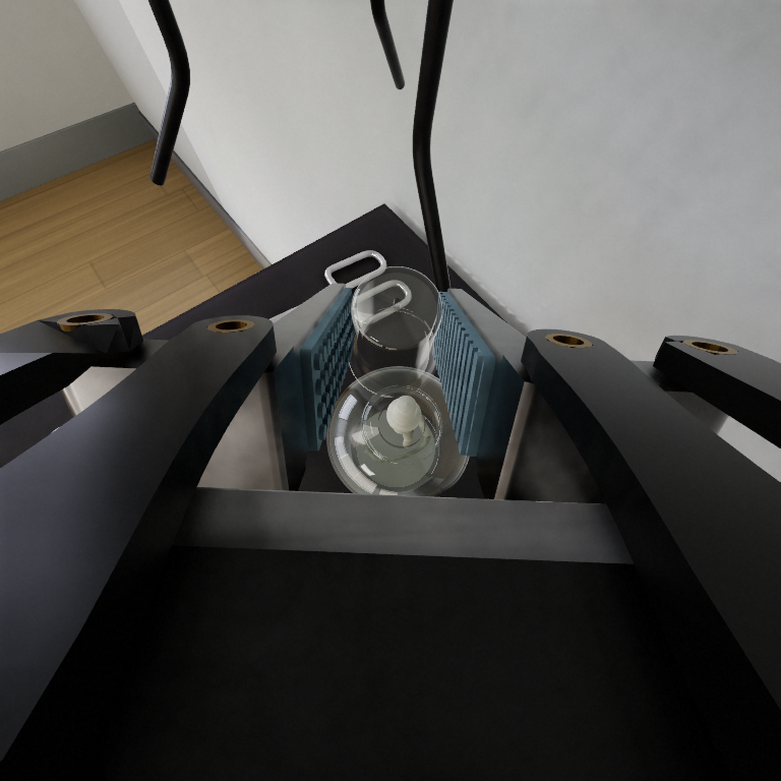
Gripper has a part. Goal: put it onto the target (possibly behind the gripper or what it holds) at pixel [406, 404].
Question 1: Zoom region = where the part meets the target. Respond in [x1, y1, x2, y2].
[310, 260, 480, 430]
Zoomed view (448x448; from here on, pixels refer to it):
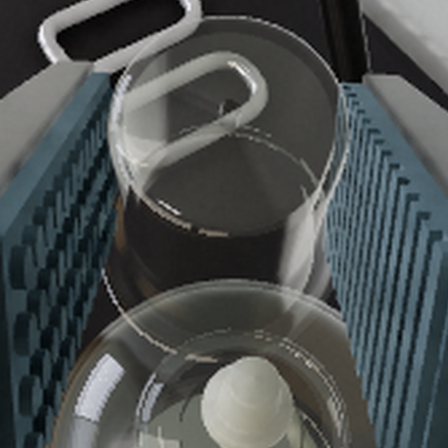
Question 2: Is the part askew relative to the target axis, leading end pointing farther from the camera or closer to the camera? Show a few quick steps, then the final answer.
If it were straight, the part would be seen about 27° from end-on
It's seen about 18° from end-on
Its tail end leans 27 - 18 = 9° closer to the camera, so its leading end points farther from the camera
Final answer: farther
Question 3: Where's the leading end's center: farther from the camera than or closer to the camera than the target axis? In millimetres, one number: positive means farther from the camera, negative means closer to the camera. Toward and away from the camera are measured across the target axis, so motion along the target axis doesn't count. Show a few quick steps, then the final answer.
Leading end at [220, 245], target at [254, 379]
Gap along the axis ≈ 35.2 mm
Pushed straight on, it lands at [212, 333]
Its miss has a component of 37.8 px farther from the camera
Scale that way ≈ 5.21 px/mm
Offset = 37.8 / 5.21 = 7.3 mm
Final answer: 7.3
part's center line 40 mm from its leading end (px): [229, 122]
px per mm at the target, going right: 5.6
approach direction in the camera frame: [-0.03, 0.35, 0.94]
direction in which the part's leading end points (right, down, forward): [-0.01, 0.19, 0.98]
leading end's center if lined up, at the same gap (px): [274, 301]
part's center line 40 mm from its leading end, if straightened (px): [236, 64]
